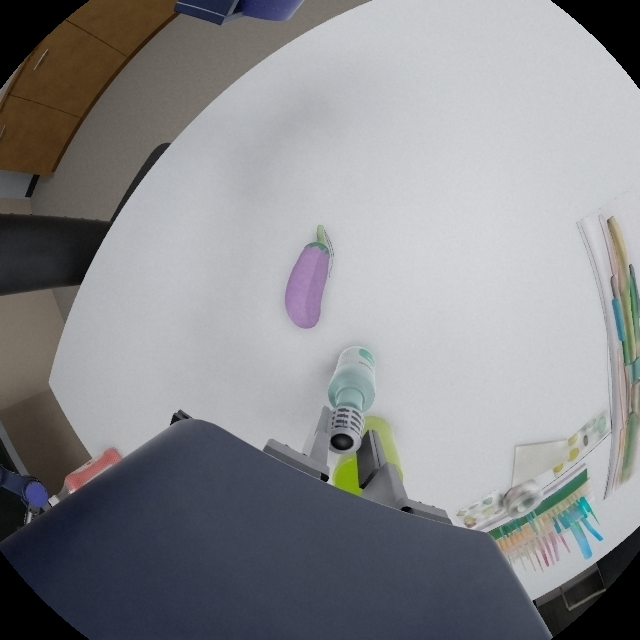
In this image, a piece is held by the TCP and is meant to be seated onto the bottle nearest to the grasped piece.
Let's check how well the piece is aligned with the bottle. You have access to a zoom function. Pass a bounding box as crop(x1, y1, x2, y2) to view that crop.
crop(310, 350, 410, 450)
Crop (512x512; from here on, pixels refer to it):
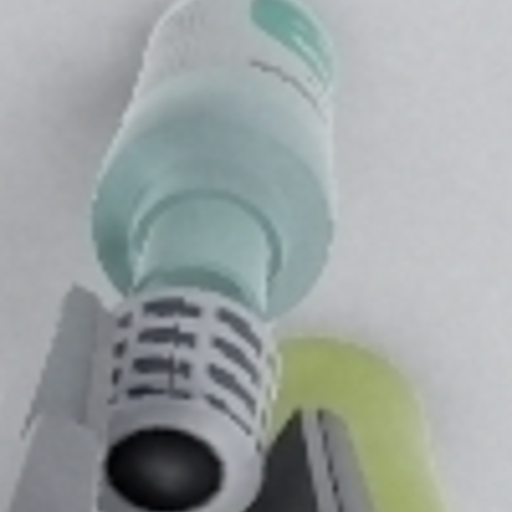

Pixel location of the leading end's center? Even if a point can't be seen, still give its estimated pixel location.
(182, 364)

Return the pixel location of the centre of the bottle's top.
(193, 318)

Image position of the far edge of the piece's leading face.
(167, 435)

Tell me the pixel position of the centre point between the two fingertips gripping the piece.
(177, 408)

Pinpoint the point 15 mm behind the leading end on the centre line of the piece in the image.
(171, 431)

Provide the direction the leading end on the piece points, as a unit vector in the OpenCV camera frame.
[0.18, -0.28, 0.94]

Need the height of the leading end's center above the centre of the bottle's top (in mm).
8

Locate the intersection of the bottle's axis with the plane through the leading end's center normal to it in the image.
(188, 345)

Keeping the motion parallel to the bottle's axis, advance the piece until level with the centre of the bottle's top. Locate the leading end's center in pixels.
(188, 337)

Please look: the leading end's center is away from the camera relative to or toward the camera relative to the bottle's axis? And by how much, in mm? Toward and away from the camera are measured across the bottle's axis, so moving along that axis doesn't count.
3 mm away

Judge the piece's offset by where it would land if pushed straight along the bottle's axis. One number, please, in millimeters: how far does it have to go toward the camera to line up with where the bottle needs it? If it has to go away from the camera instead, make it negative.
+3 mm

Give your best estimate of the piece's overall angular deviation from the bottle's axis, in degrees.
6
